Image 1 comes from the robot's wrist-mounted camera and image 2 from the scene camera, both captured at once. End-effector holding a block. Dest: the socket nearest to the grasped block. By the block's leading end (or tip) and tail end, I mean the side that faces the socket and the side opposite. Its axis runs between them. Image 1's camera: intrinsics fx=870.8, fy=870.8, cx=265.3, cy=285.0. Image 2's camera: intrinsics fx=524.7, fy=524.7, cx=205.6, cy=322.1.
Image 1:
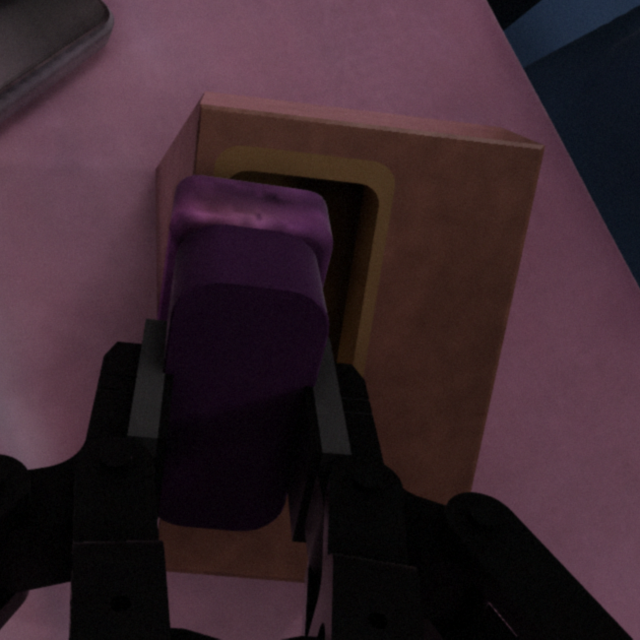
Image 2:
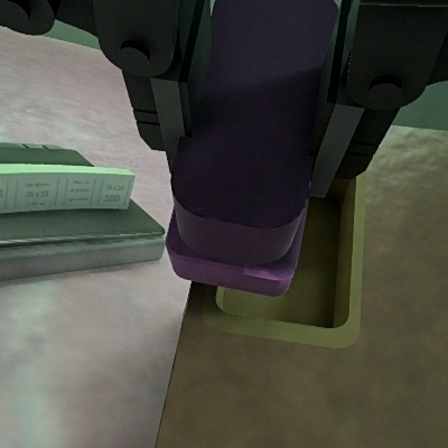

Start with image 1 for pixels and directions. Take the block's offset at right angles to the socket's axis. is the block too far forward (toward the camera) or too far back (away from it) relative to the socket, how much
too far forward, 6.4 mm
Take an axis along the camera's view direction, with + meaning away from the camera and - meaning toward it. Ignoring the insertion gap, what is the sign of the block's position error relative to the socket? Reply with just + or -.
-
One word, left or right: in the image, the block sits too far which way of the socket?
left
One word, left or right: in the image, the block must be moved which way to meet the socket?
right
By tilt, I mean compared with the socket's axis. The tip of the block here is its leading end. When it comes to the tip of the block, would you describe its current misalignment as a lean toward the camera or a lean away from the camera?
Toward
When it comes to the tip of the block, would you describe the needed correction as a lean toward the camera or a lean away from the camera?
Away
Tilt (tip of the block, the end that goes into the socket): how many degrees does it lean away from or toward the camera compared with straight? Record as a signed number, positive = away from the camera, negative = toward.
-14°
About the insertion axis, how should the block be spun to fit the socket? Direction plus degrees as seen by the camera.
CCW 2°
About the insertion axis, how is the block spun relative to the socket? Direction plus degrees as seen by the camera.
CW 2°
